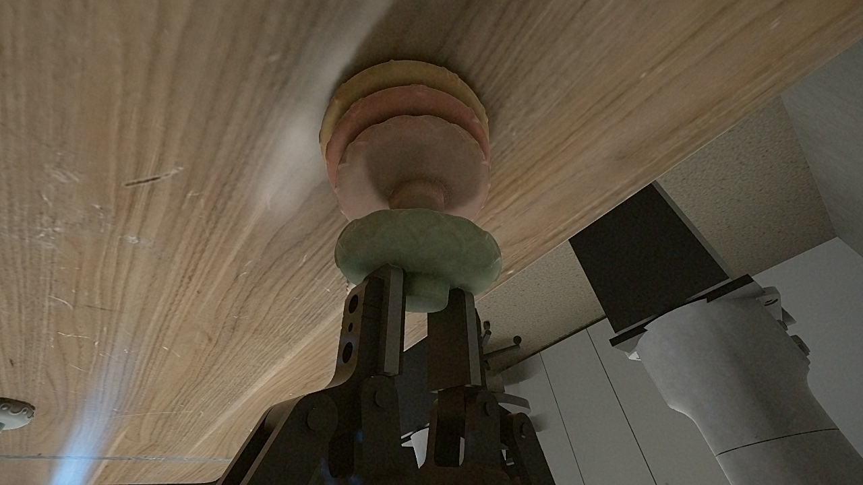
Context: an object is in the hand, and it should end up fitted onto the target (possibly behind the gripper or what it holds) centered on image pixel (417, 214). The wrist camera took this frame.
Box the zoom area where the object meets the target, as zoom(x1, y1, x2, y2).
zoom(290, 180, 530, 420)
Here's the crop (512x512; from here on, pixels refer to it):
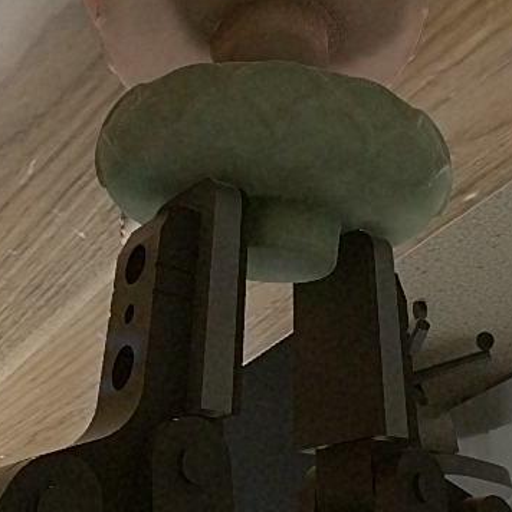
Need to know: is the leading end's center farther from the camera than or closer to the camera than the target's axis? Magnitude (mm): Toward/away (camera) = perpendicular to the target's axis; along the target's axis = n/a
3.4 mm closer
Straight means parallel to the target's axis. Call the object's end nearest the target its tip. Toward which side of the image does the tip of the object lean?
Right
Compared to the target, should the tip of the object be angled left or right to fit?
Left.
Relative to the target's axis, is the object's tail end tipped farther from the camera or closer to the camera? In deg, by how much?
15° farther
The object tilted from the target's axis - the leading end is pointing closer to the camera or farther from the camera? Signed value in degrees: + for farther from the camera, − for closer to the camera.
-15
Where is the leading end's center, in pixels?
(278, 136)
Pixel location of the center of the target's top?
(272, 72)
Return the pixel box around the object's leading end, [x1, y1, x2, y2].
[117, 53, 438, 194]
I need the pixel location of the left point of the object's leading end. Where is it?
(122, 129)
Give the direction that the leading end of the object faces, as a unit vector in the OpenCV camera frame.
[0.07, -0.90, 0.44]
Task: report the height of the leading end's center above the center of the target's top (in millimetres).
21.6
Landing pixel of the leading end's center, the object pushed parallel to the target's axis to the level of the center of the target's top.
(267, 62)
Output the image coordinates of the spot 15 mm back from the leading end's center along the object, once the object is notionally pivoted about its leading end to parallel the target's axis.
(286, 197)
